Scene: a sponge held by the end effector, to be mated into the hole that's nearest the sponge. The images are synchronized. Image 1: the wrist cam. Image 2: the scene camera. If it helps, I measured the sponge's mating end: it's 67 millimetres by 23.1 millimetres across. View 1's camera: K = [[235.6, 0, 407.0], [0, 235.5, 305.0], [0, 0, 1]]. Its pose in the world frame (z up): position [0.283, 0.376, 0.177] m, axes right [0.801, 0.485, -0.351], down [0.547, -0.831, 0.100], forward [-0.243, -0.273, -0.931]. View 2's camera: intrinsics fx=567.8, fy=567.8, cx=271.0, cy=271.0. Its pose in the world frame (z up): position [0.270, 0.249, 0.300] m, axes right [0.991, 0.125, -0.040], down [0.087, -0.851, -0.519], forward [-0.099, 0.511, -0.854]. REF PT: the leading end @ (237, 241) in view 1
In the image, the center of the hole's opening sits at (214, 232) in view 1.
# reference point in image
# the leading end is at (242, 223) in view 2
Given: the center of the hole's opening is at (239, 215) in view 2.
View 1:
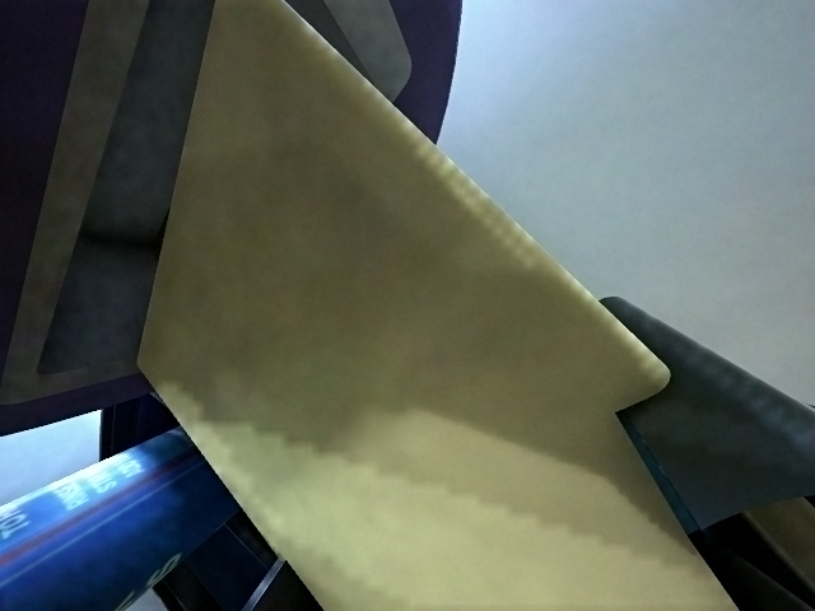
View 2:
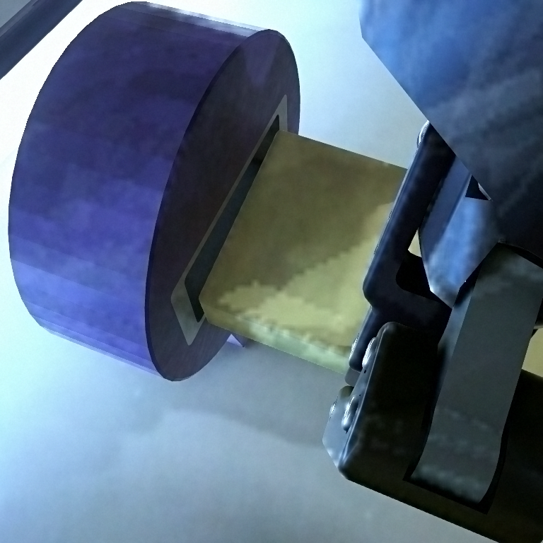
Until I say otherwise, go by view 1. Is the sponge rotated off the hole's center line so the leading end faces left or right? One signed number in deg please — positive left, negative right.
3.0
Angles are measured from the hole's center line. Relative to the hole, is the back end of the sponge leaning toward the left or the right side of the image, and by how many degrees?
Toward the right side, 3.0 degrees
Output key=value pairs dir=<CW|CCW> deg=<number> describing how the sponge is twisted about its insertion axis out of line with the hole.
dir=CCW deg=7.8
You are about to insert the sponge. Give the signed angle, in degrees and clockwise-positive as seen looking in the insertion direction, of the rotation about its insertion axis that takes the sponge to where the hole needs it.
+7.8°
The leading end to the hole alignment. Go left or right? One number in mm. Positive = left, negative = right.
2.1
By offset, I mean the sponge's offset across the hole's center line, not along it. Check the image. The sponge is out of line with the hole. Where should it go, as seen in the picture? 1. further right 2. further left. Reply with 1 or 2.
2
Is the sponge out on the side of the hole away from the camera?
Yes
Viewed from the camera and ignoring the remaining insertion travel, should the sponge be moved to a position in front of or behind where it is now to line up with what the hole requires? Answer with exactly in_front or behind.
in_front
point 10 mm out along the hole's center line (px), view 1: (245, 273)
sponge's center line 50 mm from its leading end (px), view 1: (416, 450)
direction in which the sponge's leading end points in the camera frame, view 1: [-0.68, -0.73, 0.10]
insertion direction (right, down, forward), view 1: [-0.65, -0.74, 0.16]
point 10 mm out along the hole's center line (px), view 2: (267, 224)
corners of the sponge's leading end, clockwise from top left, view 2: (278, 126), (278, 164), (205, 322), (195, 299)
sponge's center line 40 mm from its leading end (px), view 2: (355, 263)
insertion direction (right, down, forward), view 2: [-0.92, -0.31, 0.23]
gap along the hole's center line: 0.9 mm
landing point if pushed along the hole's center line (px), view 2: (239, 223)
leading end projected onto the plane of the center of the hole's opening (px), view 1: (234, 238)
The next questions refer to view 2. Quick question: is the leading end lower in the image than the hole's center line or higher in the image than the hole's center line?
lower
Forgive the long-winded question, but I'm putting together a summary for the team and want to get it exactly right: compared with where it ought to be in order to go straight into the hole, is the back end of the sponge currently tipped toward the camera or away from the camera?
Away
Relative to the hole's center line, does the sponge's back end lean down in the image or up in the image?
down
